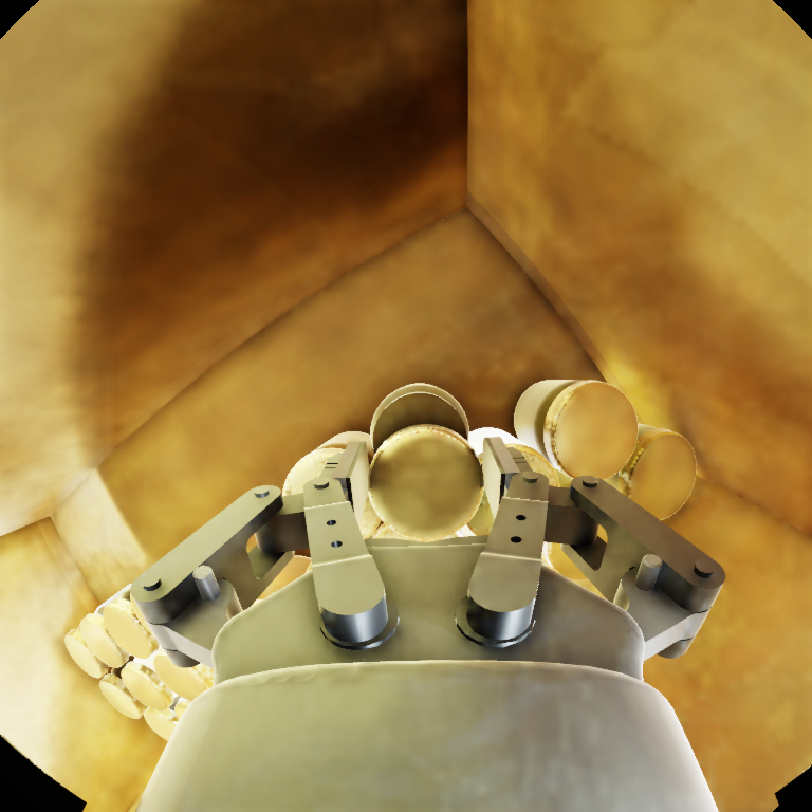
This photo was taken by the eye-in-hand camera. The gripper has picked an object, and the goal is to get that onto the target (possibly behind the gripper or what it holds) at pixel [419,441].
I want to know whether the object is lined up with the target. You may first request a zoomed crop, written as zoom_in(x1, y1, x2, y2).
zoom_in(300, 300, 550, 550)
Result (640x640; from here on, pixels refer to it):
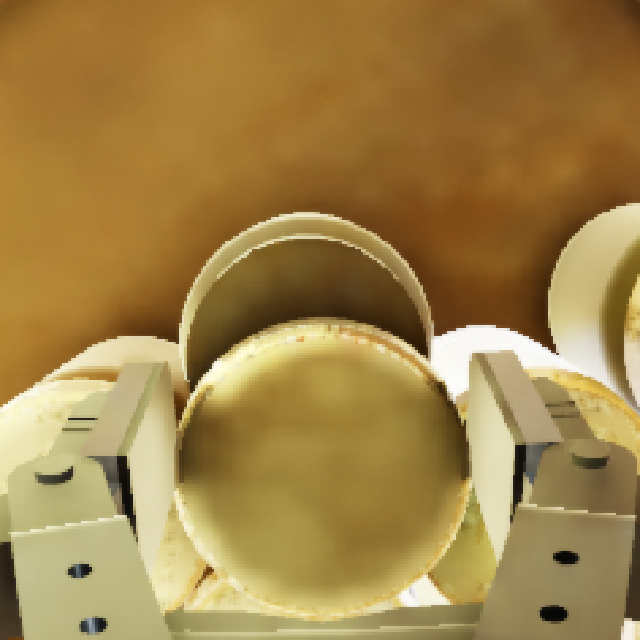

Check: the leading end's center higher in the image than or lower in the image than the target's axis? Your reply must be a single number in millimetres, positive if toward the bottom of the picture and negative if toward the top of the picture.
17.2

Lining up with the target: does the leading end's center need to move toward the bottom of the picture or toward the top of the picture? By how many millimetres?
up, 17.2 mm
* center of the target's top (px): [307, 361]
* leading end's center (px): [322, 464]
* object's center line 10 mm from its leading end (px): [322, 476]
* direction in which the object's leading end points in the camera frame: [0.05, -0.01, 1.00]

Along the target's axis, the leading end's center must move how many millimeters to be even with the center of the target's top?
Hard to tell when looking along the axis: probably 0 to 14 mm. A side view would settle it.
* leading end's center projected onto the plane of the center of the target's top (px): [321, 456]
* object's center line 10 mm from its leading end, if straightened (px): [323, 480]
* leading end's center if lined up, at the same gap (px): [307, 367]
